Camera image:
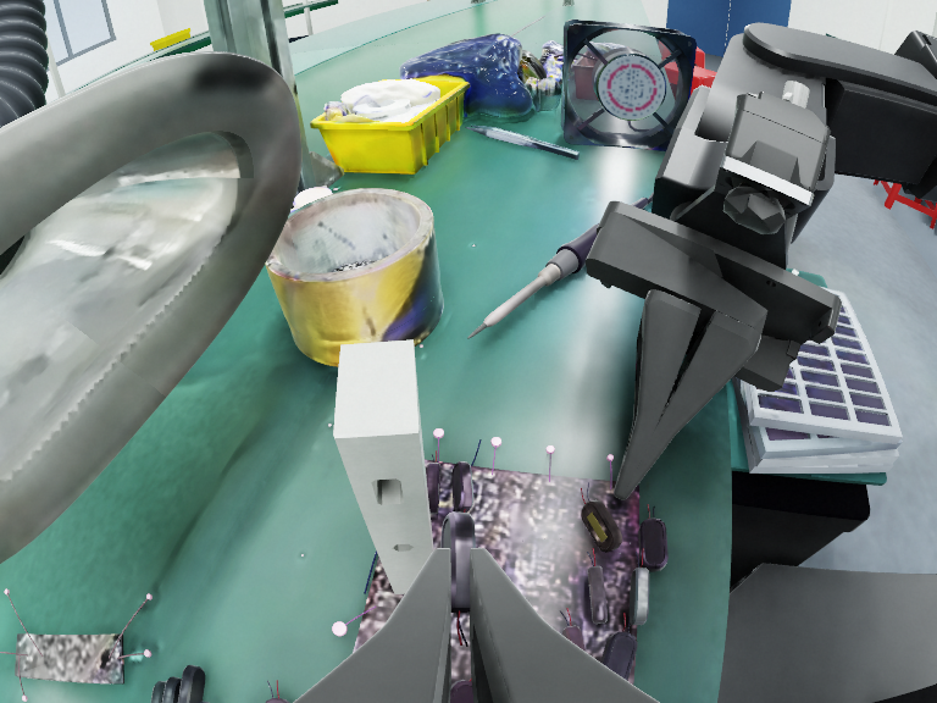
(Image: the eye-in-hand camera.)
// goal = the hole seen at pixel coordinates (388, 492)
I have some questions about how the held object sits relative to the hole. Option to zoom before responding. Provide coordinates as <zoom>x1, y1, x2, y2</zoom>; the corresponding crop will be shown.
<zoom>310, 443, 570, 703</zoom>
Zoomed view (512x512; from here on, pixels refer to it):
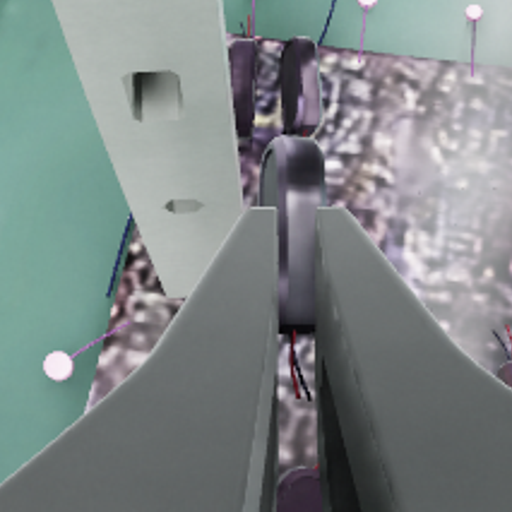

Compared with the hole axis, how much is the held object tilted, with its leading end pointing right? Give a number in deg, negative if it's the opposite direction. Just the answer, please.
5.4

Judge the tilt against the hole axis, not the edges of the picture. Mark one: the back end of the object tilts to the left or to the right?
left

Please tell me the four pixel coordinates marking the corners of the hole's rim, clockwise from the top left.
[119, 73], [177, 69], [187, 119], [134, 122]

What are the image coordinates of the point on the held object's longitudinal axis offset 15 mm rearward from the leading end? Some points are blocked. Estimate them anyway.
[291, 273]

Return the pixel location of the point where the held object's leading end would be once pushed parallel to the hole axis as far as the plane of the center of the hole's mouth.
[283, 87]

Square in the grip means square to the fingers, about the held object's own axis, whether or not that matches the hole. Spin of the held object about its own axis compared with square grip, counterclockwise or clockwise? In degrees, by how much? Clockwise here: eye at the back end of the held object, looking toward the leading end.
13.6° clockwise

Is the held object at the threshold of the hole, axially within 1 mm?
No

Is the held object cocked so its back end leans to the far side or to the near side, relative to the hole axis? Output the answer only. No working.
Far side

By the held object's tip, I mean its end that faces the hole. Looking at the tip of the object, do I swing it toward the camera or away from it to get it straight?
Away

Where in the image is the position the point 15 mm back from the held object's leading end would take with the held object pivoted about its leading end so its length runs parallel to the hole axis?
[306, 269]

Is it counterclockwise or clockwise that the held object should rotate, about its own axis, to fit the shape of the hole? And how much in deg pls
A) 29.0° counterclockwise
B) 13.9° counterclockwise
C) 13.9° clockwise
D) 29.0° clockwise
B

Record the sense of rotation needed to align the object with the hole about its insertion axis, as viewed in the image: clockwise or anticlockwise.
anticlockwise

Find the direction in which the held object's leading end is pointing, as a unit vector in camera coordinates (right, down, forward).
[-0.02, -0.77, 0.63]

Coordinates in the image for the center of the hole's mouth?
[155, 97]
